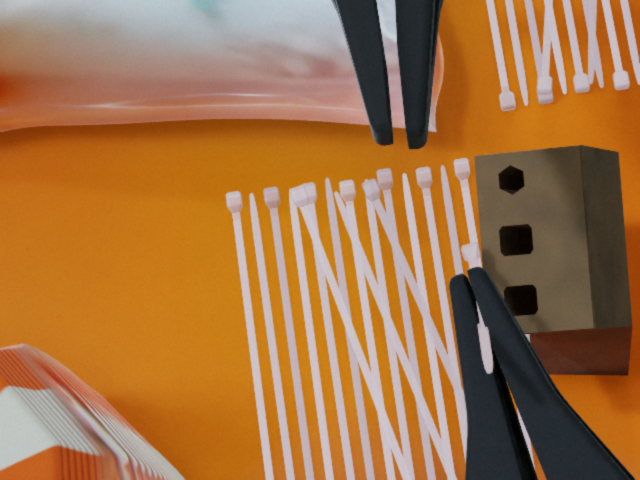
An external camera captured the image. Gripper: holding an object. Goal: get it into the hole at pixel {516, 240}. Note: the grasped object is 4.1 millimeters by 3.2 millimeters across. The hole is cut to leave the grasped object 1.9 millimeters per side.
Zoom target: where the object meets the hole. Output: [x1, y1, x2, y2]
[390, 160, 550, 320]
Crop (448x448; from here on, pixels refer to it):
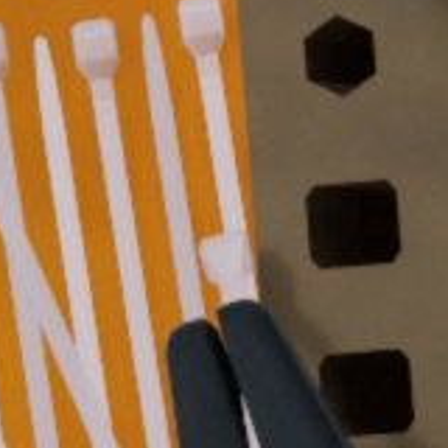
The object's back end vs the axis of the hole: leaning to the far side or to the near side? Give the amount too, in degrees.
20° to the near side
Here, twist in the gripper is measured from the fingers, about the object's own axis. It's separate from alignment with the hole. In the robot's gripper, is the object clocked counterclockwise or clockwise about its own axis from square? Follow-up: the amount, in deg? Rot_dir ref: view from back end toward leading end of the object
4° clockwise
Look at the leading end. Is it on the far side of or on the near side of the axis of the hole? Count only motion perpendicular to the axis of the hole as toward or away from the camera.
far side
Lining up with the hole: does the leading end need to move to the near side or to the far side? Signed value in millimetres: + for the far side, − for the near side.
-9.6
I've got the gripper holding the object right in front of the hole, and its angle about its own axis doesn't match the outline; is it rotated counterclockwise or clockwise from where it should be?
It's rotated 10° counterclockwise from where it should be.
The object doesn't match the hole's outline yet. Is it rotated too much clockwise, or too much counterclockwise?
It's rotated too much counterclockwise.
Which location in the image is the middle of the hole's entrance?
(353, 224)
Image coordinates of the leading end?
(225, 249)
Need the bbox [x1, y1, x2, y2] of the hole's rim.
[304, 178, 401, 270]
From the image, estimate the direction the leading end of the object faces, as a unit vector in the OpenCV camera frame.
[0.02, -0.24, 0.97]
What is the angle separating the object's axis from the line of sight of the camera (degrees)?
14
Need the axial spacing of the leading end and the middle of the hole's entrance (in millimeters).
4.7
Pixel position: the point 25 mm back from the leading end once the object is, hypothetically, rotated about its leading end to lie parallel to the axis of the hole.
(131, 246)
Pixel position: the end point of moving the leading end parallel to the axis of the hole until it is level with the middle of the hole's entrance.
(242, 250)
